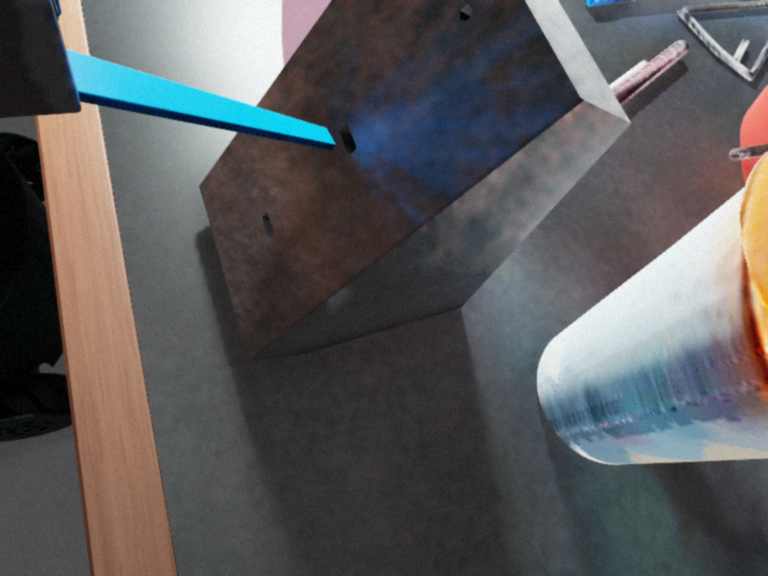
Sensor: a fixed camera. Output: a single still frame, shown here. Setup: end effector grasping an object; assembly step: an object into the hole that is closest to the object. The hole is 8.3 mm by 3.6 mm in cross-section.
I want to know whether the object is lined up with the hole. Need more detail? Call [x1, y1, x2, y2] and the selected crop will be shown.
[220, 30, 400, 210]
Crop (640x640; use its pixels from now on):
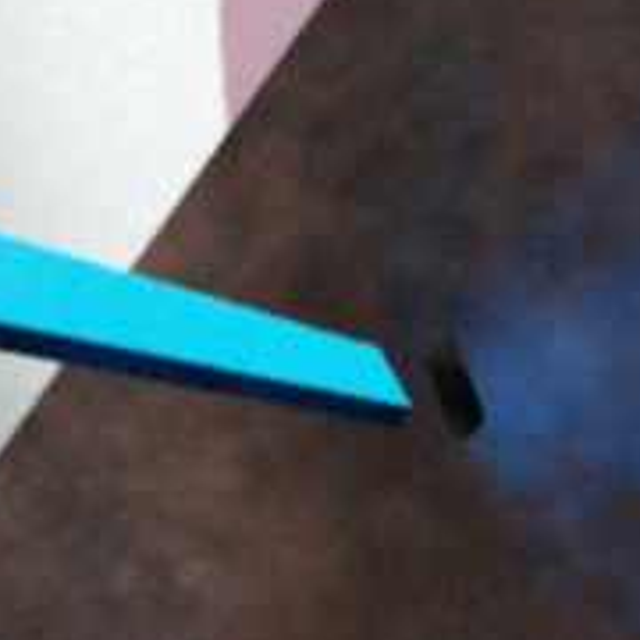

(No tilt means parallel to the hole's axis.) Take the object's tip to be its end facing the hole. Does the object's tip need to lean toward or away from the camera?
It needs to lean toward the camera.

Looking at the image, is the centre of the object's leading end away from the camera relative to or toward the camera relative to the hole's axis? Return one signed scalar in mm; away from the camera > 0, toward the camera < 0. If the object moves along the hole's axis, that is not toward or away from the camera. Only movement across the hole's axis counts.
3.1

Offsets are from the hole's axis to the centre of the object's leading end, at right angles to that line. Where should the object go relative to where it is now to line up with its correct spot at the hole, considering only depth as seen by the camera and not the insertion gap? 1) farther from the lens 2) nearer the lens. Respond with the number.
2
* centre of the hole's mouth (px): [454, 390]
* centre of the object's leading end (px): [392, 389]
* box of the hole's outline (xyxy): [424, 331, 486, 449]
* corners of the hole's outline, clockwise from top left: [451, 331], [486, 420], [458, 449], [424, 361]
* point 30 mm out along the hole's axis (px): [109, 313]
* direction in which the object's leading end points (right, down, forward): [0.68, -0.01, 0.74]
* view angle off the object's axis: 50 degrees
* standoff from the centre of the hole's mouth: 3.4 mm
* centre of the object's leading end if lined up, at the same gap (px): [420, 382]
